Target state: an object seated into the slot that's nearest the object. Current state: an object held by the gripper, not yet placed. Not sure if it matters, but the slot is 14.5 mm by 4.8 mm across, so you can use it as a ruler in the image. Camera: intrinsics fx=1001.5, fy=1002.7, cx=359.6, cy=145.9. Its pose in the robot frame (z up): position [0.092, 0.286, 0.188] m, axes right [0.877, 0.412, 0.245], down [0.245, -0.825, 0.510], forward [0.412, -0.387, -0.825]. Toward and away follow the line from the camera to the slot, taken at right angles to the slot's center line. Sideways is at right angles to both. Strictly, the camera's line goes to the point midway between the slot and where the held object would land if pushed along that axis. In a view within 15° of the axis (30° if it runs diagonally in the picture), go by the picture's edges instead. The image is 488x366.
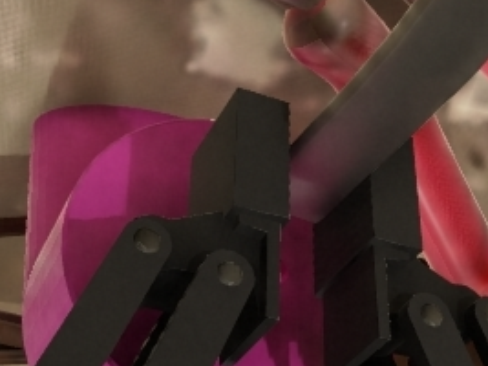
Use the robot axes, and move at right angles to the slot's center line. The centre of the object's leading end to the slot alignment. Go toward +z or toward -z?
+z
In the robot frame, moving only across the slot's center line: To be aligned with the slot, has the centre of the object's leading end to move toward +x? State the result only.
No
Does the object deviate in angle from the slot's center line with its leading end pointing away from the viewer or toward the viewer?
Away
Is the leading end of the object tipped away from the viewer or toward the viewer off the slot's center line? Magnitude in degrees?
Away, 7.5 degrees
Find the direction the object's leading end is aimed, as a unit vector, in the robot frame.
[0.07, -0.88, -0.47]
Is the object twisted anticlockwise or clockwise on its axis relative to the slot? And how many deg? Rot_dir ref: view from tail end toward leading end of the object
Clockwise, 1.9 degrees
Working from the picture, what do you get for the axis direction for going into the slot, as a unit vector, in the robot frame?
[0.00, -0.93, -0.37]
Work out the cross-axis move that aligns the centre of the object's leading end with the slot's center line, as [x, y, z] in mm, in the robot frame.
[-1.2, -1.1, 2.7]
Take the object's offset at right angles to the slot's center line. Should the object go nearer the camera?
Yes
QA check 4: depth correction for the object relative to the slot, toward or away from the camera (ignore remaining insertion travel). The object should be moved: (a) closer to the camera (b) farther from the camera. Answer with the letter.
a
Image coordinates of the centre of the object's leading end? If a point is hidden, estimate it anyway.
(286, 206)
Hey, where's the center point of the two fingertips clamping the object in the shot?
(300, 137)
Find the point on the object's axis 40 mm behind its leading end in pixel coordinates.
(406, 52)
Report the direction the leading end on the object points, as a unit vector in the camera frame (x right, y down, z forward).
[-0.42, 0.50, 0.76]
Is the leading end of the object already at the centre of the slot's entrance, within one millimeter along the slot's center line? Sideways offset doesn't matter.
No
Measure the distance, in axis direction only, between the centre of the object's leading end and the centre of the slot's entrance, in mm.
12 mm
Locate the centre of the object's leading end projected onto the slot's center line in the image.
(279, 221)
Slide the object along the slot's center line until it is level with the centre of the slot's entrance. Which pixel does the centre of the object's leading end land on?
(252, 248)
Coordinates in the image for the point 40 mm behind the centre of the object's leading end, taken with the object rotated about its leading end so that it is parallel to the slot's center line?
(424, 31)
